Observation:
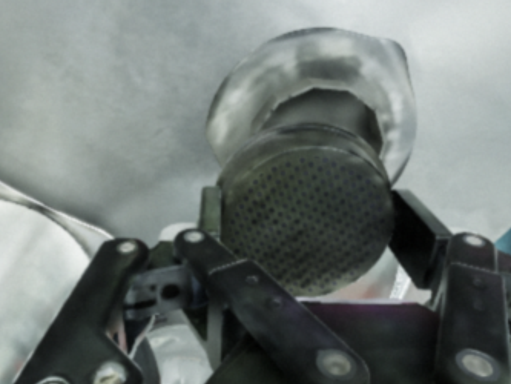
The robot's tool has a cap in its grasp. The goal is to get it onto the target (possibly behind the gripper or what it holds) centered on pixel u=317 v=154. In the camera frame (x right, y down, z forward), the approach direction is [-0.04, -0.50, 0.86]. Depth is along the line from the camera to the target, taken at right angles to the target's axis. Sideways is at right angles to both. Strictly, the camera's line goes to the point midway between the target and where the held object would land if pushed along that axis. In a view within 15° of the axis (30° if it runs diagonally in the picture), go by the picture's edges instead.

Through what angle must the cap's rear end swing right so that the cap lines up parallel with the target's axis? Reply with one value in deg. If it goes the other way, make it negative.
1
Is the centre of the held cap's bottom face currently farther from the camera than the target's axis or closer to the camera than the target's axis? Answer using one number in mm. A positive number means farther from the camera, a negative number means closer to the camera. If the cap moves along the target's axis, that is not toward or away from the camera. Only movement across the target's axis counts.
5.1
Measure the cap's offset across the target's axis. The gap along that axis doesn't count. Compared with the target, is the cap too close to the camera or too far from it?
Too far
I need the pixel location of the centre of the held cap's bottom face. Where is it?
(298, 208)
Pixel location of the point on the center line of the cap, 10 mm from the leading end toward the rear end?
(303, 219)
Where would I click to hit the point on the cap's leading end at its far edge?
(333, 270)
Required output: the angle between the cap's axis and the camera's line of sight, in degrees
30
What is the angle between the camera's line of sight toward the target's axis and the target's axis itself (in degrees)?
25
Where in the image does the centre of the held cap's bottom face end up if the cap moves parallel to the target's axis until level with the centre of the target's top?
(287, 181)
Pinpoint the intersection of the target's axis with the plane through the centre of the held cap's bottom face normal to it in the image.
(333, 178)
